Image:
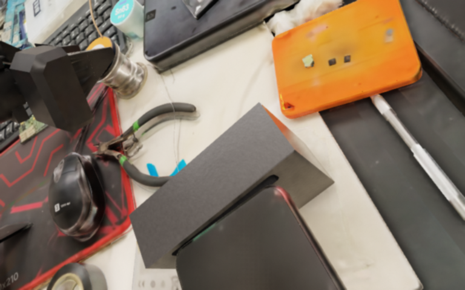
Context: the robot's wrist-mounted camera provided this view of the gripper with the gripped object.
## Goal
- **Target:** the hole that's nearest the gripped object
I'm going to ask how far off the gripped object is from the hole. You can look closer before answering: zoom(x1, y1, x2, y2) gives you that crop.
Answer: zoom(120, 60, 350, 290)
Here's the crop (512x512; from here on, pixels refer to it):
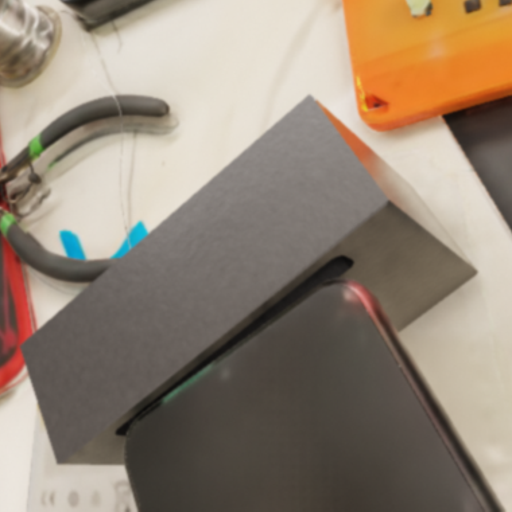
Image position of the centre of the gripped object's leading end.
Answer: [233, 353]
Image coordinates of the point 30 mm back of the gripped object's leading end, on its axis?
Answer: [279, 460]
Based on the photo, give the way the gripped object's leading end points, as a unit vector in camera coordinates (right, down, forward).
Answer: [-0.37, -0.69, 0.62]
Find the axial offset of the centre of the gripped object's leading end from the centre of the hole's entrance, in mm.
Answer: 2.3 mm
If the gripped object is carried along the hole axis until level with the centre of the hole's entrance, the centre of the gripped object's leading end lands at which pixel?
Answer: [229, 345]
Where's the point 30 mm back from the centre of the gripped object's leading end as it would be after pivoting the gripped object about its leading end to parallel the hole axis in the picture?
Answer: [287, 460]
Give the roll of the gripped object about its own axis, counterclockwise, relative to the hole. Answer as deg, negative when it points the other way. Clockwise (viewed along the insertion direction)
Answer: -2.2
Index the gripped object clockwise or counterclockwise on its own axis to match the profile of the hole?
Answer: Counterclockwise
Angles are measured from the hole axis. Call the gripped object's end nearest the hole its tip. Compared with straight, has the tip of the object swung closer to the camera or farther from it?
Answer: farther
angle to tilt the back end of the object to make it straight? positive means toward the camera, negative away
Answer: -4.7°
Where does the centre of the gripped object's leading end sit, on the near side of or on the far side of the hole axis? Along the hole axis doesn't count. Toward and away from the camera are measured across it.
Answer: Near side
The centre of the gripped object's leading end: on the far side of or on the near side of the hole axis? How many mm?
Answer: Near side, 3.4 mm
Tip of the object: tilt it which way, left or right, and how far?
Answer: 3.3° to the left
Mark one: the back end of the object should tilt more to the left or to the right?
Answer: right
